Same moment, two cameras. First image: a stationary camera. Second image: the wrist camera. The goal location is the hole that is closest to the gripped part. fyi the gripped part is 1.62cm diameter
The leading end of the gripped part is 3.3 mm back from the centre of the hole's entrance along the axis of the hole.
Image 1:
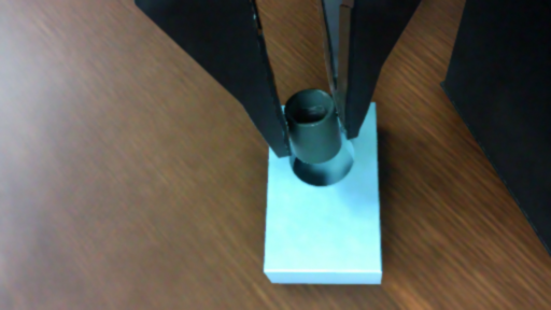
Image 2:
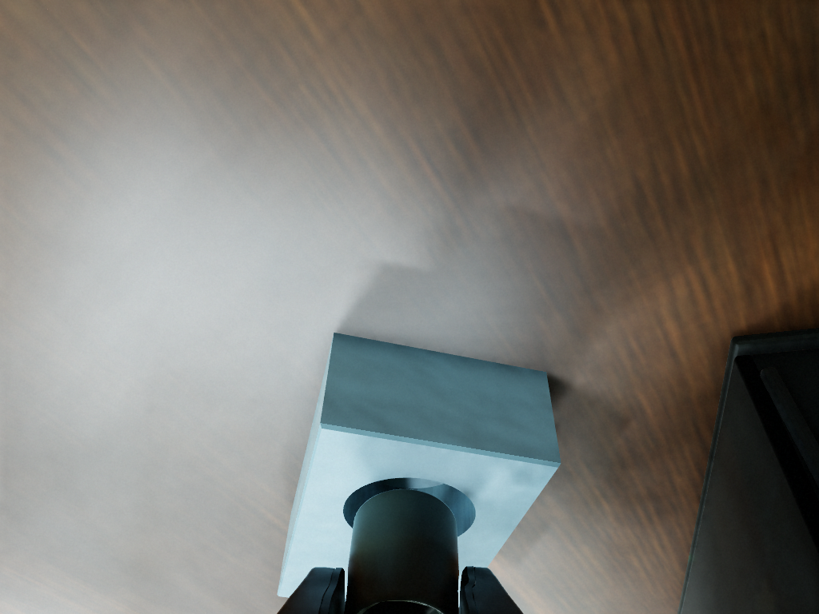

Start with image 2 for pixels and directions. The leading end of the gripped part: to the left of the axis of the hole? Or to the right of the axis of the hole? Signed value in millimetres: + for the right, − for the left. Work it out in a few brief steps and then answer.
Leading end at [405, 525], hole at [409, 514]
Gap along the axis ≈ 3.3 mm
Pushed straight in, it lands at [405, 506]
Its miss has a component of 3.6 px to the left
Scale that way ≈ 6.22 px/mm
Offset = 3.6 / 6.22 = 0.6 mm
=> -0.6

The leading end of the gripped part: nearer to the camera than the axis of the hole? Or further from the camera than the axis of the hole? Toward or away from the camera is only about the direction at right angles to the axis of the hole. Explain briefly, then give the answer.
Image 2: leading end at [405, 525], hole at [409, 514]
Image 1: leading end at [317, 145], hole at [321, 155]
Let g be the gap along the axis, d the offset away from image 2's camera, and s the offset to the right in image 2
s ≈ -0.6 mm
In image 2 it looks 1.7 mm out along the axis: 0.87 g + 0.49 d = 1.7
In image 1 it looks 3.5 mm out along the axis: 0.4 g - 0.91 d + 0.05 s = 3.5
Solving: g = 3.3 mm, d = -2.4 mm
=> Nearer

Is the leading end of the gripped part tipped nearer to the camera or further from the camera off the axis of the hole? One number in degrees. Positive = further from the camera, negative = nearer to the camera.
15
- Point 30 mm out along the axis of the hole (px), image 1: [314, 113]
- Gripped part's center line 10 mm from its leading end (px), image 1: [313, 125]
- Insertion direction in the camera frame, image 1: [0.14, 0.40, 0.91]
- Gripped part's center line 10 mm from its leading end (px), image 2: [403, 578]
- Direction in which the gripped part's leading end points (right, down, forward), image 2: [0.02, -0.47, 0.88]
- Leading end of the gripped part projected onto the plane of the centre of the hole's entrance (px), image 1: [318, 149]

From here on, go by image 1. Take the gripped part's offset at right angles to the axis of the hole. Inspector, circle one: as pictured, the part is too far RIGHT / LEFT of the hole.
Left

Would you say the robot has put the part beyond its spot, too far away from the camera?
Yes

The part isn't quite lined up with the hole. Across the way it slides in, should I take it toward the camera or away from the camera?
toward
